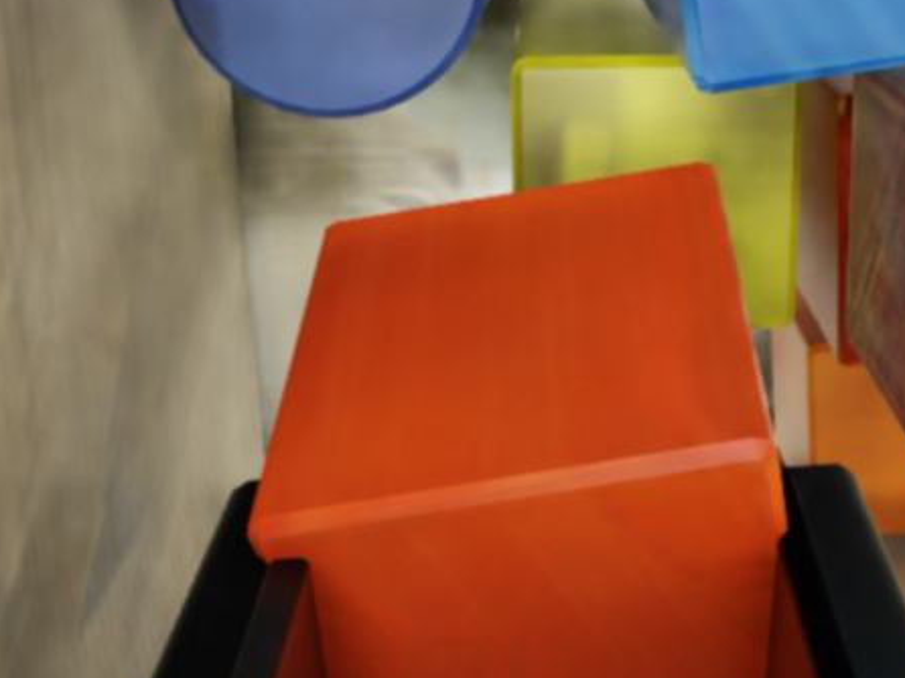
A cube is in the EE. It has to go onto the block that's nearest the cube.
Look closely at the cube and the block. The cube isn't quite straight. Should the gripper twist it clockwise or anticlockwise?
clockwise
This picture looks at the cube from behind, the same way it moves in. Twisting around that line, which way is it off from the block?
Counterclockwise.
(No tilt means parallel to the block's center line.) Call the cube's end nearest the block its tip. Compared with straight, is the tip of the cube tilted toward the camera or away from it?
The tip is tilted 18° toward the camera.
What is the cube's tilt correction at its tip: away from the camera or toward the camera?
The tip needs 18° away from the camera.
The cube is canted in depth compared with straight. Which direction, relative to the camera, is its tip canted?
Toward the camera
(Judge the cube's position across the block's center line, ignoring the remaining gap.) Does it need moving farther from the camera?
No.
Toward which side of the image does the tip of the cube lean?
Right
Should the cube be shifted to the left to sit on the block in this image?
No
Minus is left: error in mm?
-11 mm
